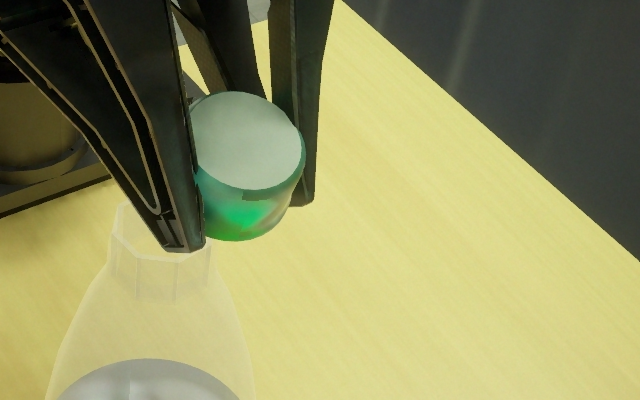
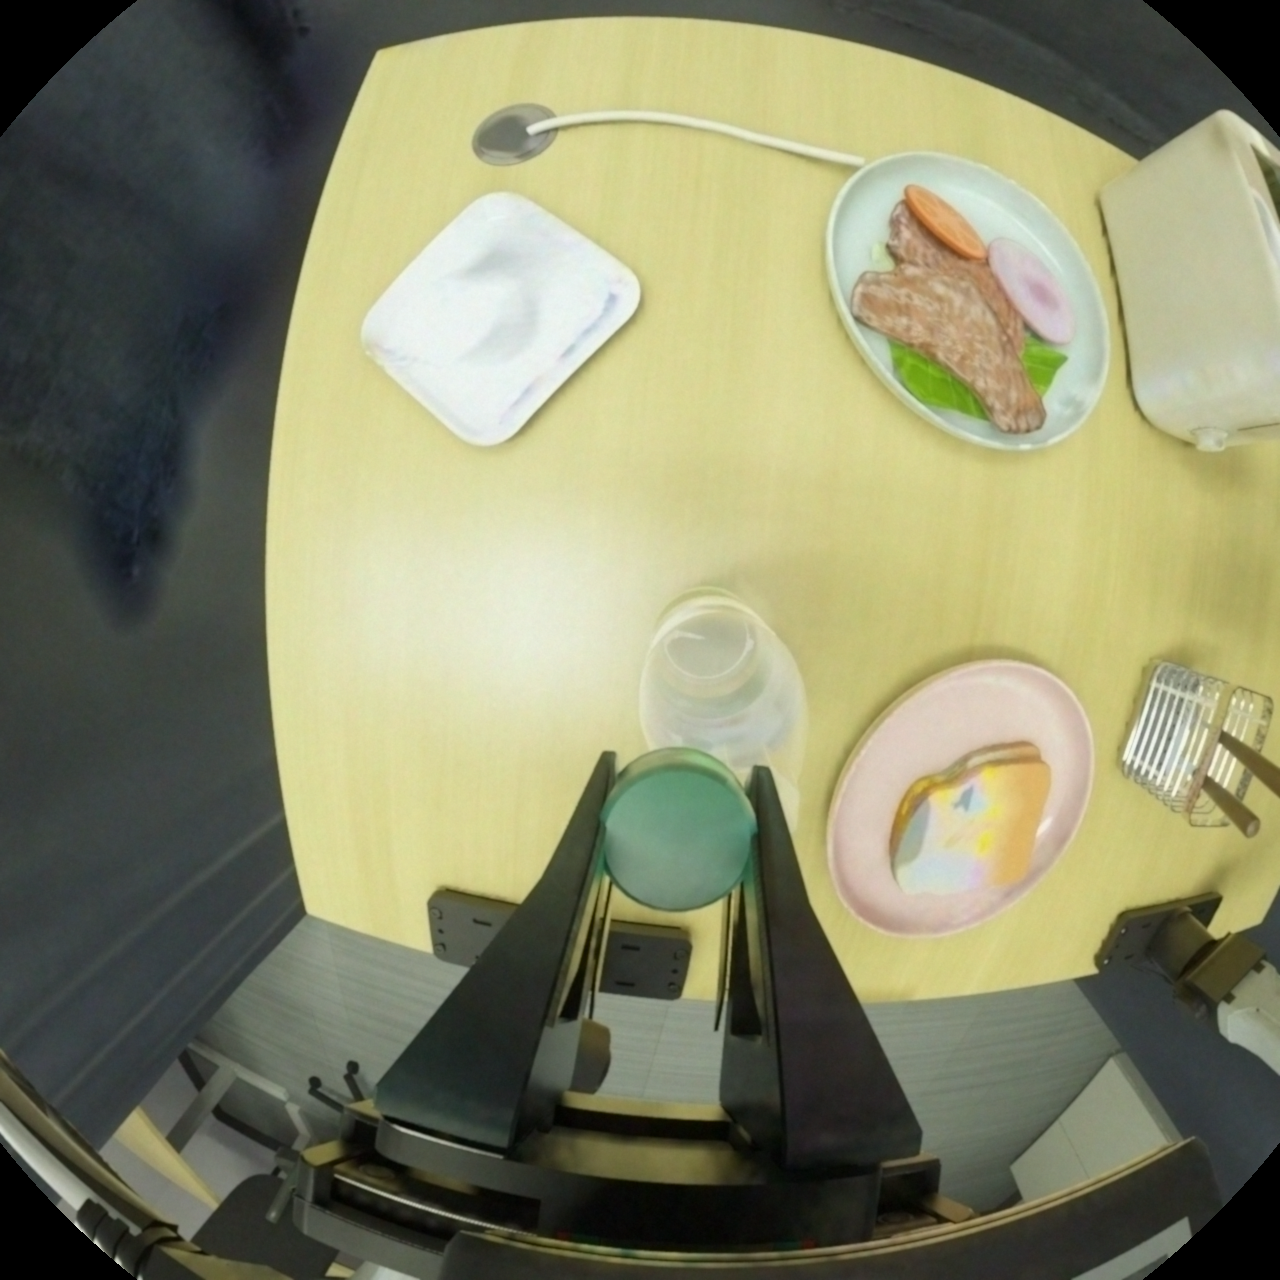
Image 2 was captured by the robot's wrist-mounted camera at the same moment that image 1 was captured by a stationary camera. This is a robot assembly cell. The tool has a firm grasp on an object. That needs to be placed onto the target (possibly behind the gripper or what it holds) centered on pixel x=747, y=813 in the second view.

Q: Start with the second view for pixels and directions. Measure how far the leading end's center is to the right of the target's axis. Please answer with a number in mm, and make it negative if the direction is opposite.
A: -16
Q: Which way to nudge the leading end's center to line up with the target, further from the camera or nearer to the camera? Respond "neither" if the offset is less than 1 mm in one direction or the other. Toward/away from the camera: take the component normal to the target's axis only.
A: Further
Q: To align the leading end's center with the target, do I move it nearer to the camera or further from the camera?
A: Further
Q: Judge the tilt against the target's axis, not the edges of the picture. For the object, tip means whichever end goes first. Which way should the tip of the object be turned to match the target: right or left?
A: Right
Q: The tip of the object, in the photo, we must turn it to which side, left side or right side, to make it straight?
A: right
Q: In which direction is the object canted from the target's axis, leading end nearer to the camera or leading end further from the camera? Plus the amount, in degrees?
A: Further, 15°
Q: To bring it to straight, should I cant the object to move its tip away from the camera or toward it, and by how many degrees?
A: Tip toward the camera, 15°
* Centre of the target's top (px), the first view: (164, 224)
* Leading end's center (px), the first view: (225, 183)
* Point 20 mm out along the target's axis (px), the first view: (169, 162)
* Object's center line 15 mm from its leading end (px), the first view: (240, 148)
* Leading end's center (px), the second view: (675, 818)
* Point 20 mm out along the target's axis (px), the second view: (758, 860)
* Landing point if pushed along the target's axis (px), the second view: (675, 806)
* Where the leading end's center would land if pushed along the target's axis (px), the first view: (223, 201)
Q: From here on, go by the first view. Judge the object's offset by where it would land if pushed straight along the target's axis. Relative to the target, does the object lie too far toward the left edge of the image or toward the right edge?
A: It lies too far toward the right edge.
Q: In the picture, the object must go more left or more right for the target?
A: More left
